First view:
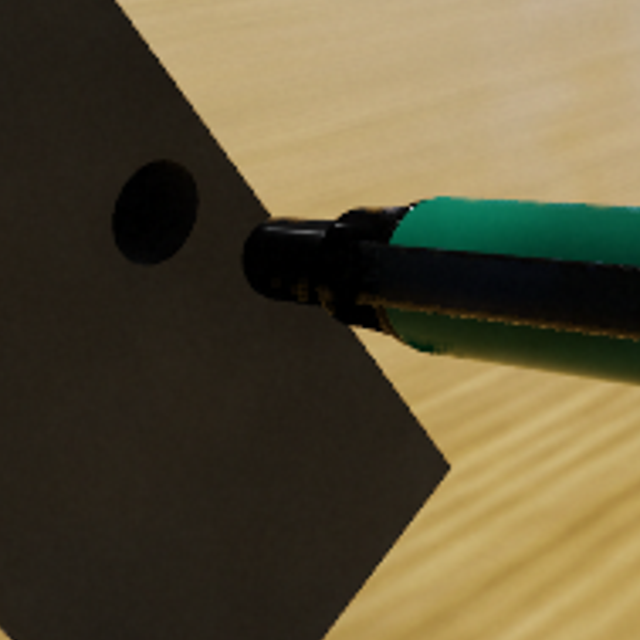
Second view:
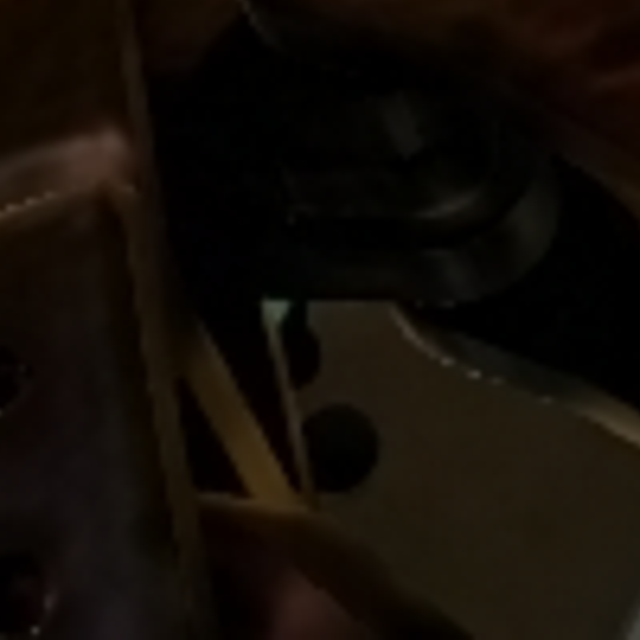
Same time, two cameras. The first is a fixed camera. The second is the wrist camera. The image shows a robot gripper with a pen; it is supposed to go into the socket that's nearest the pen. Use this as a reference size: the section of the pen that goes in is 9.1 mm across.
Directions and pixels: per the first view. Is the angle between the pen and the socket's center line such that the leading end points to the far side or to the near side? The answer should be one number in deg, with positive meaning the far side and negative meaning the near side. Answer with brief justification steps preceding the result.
If it were straight, the pen would be seen about 47° from end-on
It's seen about 43° from end-on
Its tail end leans 47 - 43 = 4° to the near side, so its leading end points to the far side
Final answer: 4
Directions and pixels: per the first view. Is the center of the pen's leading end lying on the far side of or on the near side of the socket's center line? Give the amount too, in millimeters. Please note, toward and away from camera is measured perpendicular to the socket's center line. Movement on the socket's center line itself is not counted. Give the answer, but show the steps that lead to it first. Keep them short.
The first view: leading end at (262, 256), socket at (156, 213)
The second view: leading end at (294, 363), socket at (335, 448)
Let g be the gap along the axis, d the offset away from the first view's camera, and s the offset downward in the first view
s ≈ 0.1 mm
In the first view it looks 9.3 mm out along the axis: 0.68 g + 0.74 d = 9.3
In the second view it looks 0.4 mm across the axis (right is positive): -0.77 d + 0.64 s = 0.4
Solving: g = 14.2 mm, d = -0.4 mm
Final answer: Near side, 0.4 mm
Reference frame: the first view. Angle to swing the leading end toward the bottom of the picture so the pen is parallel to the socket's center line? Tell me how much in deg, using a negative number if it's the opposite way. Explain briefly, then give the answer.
Leading end at (262, 256)
30 mm back along its center line: (571, 289)
If it were straight, that would be at (566, 379)
The difference has a component of 84.9 px toward the top of the picture
At about 15.09 px/mm, that's 84.9 / 15.09 = 5.6 mm
Its tail end leans asin(5.6 / 30) = 11° that way, so its leading end points toward the bottom of the picture
Final answer: -11
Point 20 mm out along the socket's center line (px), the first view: (316, 277)
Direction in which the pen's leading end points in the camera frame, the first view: [-0.56, -0.10, 0.82]
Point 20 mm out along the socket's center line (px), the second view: (271, 327)
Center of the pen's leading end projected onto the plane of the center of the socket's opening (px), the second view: (339, 448)
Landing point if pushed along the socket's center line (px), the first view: (152, 212)
